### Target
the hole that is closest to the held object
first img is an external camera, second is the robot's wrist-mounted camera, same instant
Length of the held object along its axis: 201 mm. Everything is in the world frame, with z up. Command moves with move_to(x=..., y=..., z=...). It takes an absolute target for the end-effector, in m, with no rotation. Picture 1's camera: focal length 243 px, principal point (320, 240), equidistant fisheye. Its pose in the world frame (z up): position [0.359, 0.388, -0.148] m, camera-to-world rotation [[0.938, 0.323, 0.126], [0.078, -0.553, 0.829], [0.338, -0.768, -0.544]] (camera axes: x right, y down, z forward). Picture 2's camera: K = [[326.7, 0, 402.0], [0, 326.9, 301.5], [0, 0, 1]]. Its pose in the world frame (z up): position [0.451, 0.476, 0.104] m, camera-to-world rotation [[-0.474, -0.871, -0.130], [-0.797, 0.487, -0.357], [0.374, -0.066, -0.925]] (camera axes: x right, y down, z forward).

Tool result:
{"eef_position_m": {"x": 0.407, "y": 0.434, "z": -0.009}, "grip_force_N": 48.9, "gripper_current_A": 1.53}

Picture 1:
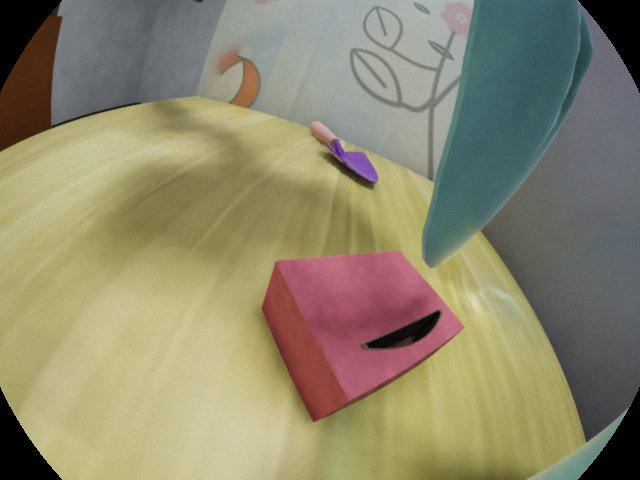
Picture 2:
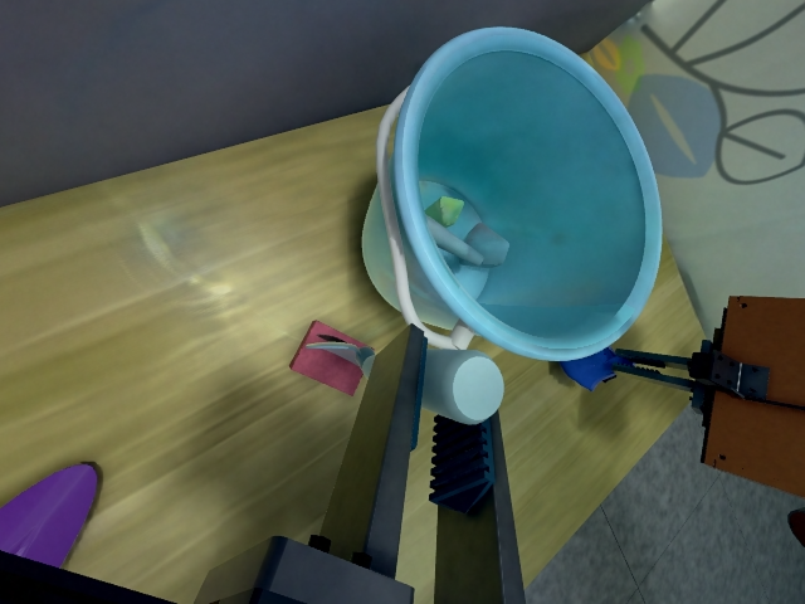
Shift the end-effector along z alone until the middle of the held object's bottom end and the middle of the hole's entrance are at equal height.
move_to(x=0.407, y=0.434, z=-0.029)

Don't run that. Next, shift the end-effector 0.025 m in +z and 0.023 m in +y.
move_to(x=0.407, y=0.457, z=0.016)
